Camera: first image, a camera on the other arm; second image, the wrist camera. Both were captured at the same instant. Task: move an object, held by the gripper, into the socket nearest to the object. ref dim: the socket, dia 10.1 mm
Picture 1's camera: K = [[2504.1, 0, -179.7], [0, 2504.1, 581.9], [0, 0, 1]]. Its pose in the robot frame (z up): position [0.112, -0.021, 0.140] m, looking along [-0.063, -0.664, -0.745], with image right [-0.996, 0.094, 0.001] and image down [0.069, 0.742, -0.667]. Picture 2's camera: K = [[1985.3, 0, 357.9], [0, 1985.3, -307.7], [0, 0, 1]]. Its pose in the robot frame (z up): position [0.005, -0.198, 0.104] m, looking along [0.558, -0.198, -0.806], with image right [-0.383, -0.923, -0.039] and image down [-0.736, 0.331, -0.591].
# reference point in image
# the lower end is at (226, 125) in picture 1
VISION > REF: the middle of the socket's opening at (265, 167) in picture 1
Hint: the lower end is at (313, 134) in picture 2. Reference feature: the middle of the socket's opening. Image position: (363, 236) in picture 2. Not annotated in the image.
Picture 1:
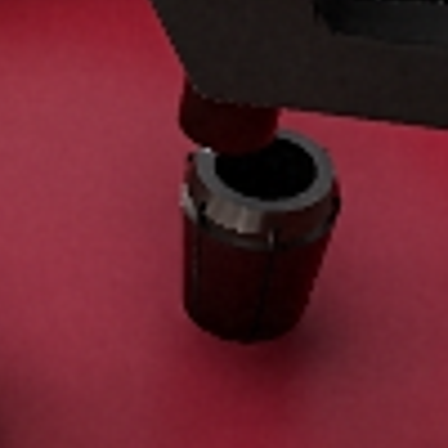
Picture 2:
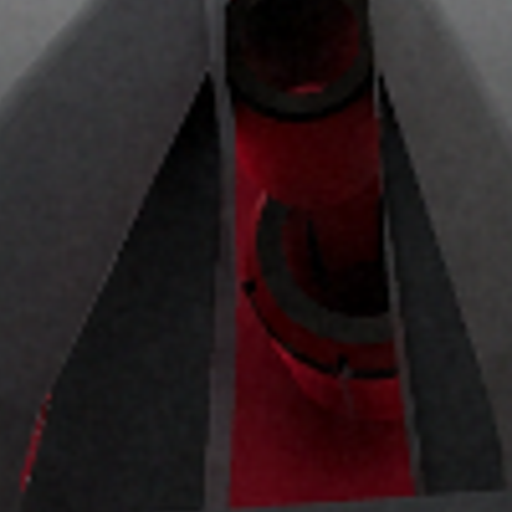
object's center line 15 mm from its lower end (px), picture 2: (299, 37)
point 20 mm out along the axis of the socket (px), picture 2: (350, 102)
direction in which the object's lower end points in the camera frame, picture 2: [0.03, 0.55, 0.84]
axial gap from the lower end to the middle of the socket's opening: 6 mm
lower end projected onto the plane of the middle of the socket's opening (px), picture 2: (319, 175)
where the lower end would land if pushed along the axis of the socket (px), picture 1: (218, 177)

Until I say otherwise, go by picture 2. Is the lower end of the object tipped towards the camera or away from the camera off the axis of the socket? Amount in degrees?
away, 3 deg

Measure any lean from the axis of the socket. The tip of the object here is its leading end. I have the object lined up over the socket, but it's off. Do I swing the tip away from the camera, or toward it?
Toward the camera.

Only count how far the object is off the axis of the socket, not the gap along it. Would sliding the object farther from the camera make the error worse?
Yes

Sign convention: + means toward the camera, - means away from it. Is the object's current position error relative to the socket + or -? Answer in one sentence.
The error is -.

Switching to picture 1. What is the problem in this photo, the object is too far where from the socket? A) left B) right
A

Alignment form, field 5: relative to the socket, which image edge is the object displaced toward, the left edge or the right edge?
Left edge

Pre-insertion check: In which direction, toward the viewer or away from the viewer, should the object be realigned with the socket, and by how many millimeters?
Away from the viewer, 2 mm

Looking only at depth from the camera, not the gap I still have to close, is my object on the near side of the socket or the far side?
It's on the near side.
